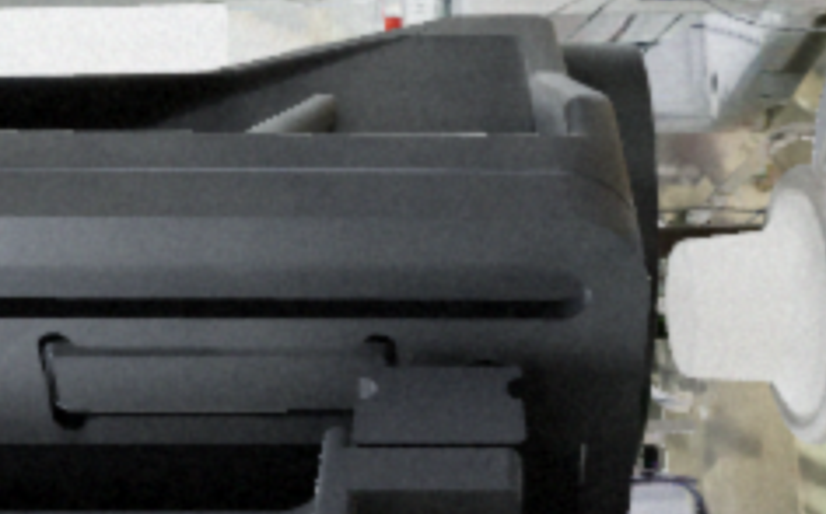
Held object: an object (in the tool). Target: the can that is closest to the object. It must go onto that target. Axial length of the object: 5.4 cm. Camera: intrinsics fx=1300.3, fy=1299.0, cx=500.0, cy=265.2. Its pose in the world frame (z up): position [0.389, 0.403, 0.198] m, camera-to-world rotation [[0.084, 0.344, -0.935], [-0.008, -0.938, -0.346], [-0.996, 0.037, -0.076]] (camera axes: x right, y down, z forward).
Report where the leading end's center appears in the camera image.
(628, 259)
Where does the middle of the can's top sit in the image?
(678, 310)
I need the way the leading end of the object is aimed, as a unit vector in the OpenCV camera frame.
[1.00, 0.01, 0.02]
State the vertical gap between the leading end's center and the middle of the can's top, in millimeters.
4 mm
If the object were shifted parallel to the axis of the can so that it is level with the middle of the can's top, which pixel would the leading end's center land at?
(663, 257)
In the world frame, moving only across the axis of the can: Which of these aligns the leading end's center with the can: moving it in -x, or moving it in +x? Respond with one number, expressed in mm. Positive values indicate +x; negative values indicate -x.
9
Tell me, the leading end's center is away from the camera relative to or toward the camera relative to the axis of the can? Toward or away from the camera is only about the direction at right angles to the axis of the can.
away
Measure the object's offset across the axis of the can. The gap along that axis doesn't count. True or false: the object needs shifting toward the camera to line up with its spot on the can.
True
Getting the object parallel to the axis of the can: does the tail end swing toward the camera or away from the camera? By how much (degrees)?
toward, 3 deg
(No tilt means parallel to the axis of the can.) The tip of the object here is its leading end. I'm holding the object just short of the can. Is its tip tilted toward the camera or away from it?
Toward the camera.
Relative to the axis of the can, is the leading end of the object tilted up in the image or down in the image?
down
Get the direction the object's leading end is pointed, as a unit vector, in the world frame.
[0.07, -0.03, -1.00]
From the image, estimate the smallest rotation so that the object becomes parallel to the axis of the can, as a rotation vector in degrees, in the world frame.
[2, 4, 0]
